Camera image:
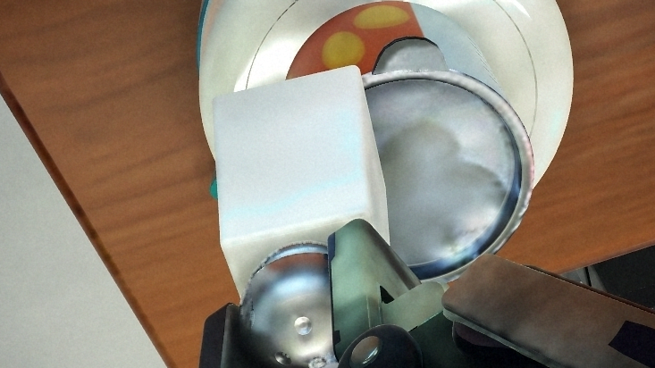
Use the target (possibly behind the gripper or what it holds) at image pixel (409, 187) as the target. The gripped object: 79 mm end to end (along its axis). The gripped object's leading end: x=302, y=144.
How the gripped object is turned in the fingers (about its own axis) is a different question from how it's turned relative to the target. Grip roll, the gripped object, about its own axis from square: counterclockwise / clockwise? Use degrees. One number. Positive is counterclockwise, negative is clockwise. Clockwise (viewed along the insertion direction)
-24
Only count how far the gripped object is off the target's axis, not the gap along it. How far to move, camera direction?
17.5 mm away from the camera.
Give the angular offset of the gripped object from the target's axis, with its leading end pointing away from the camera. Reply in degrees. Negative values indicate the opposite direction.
-2
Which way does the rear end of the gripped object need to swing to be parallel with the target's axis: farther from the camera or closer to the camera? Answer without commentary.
closer
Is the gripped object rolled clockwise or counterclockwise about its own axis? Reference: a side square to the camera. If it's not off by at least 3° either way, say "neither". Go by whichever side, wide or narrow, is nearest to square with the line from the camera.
counterclockwise
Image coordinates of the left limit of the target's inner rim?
x=297, y=206
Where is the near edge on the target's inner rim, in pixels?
x=395, y=81
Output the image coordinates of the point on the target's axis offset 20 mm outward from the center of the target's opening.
x=420, y=227
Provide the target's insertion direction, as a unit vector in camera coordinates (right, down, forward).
[-0.09, -0.54, 0.84]
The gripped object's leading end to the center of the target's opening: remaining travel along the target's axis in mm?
1.1 mm
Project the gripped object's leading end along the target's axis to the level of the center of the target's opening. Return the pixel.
x=301, y=142
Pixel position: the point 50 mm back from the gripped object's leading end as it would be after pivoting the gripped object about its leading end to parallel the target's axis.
x=308, y=253
